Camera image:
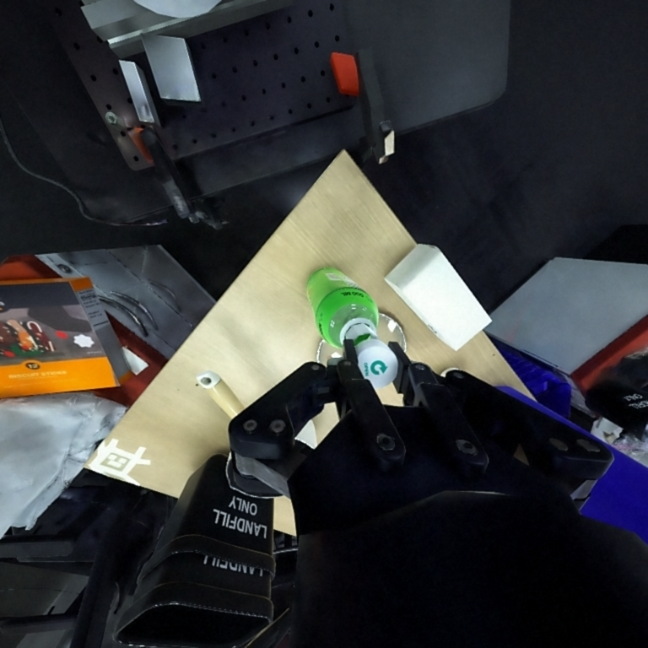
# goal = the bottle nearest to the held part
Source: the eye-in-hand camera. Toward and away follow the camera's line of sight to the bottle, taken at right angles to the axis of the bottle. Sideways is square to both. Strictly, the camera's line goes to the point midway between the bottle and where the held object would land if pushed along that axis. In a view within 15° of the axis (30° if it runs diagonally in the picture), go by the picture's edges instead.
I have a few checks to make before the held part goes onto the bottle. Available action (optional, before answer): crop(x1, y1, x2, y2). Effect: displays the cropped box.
crop(330, 300, 430, 400)
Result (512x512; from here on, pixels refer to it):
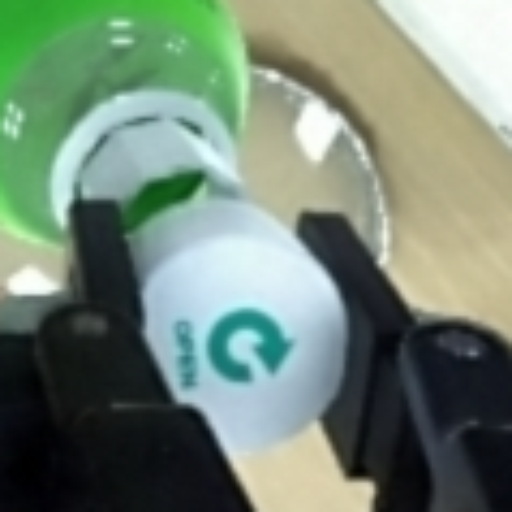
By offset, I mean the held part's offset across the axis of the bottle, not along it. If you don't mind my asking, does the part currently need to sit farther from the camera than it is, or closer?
closer
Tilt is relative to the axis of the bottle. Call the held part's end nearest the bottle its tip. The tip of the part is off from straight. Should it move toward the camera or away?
toward
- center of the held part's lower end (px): [207, 296]
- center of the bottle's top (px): [180, 232]
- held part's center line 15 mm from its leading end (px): [228, 331]
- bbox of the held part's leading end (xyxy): [105, 197, 310, 394]
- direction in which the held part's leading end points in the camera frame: [0.03, -0.15, 0.99]
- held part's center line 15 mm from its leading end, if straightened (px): [245, 356]
